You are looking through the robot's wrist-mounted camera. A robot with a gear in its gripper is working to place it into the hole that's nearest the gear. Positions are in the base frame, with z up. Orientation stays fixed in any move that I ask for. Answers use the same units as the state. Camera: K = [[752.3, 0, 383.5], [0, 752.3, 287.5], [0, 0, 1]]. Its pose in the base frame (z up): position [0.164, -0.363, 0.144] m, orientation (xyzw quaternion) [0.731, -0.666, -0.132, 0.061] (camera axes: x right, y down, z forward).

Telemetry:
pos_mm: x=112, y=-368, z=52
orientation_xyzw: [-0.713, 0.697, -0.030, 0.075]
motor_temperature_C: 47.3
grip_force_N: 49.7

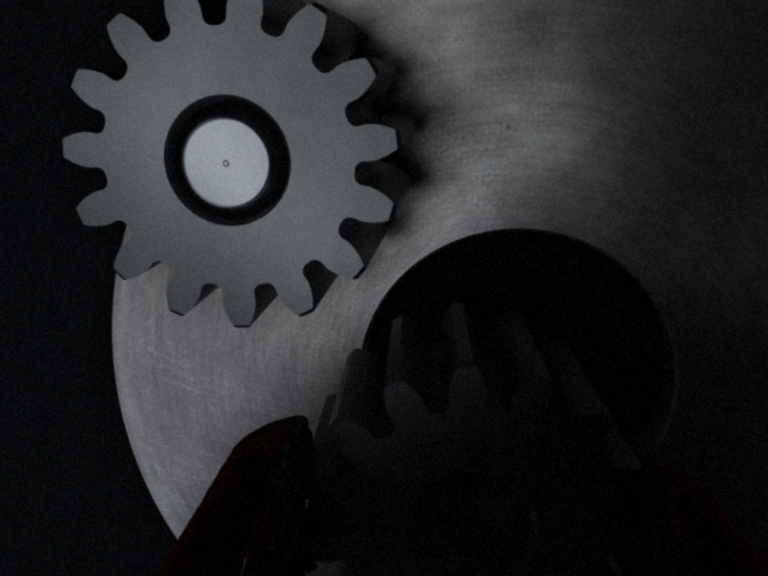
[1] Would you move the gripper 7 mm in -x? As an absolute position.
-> x=105, y=-368, z=52

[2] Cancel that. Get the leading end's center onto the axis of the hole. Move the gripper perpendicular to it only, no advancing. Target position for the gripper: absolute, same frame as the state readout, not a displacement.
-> x=117, y=-376, z=52

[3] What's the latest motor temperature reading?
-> 47.3 C
